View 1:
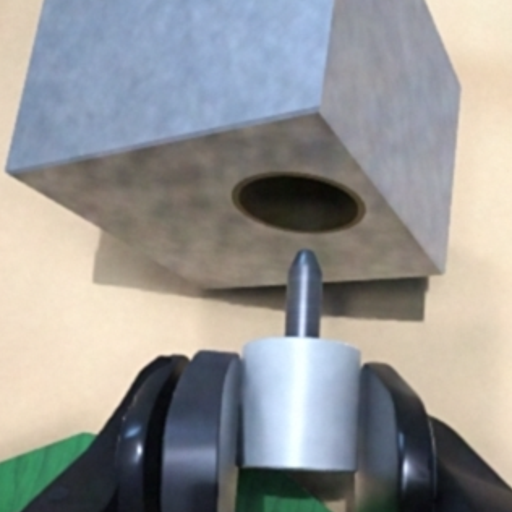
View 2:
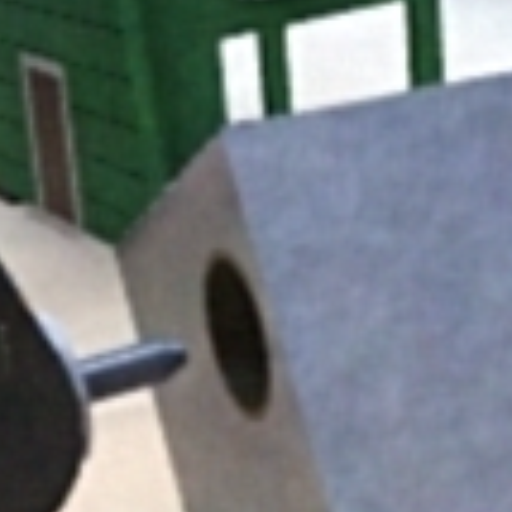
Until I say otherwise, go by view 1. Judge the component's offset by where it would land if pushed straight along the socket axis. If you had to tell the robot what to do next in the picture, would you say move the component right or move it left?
I'd say move it left.
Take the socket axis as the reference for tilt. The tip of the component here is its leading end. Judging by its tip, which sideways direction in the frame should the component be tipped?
Right
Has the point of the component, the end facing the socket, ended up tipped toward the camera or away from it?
Toward the camera
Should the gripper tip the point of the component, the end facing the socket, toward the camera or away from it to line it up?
Away from it
